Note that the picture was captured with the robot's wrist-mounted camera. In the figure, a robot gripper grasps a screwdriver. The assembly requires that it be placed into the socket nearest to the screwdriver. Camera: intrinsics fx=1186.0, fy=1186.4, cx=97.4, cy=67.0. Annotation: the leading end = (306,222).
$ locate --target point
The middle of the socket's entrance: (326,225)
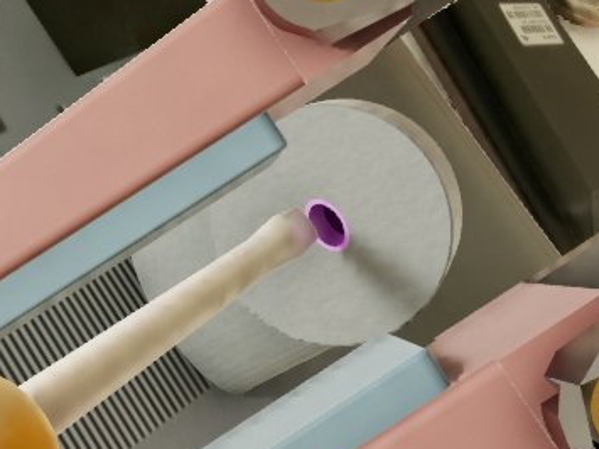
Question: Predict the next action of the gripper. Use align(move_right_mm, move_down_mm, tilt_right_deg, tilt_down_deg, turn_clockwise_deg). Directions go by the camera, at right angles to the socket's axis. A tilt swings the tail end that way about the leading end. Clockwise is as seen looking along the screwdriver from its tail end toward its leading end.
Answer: align(3.3, 0.9, 3, -3, 0)
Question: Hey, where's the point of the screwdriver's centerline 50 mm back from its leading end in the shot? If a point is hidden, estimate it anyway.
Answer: (230,280)
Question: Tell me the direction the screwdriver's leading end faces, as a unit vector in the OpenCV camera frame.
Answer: [0.40, -0.06, 0.91]
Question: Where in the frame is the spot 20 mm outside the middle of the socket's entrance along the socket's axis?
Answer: (307,240)
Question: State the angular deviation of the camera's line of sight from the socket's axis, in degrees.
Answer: 13°
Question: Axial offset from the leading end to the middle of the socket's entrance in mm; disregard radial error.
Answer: Can't tell exactly from nearly end-on: about 0 to 19 mm. A look from the side would help.
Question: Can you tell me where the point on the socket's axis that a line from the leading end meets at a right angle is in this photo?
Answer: (323,228)
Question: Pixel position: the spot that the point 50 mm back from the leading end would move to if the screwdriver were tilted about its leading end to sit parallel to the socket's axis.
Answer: (244,265)
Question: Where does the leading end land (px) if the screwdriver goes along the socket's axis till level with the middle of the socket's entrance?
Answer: (310,220)
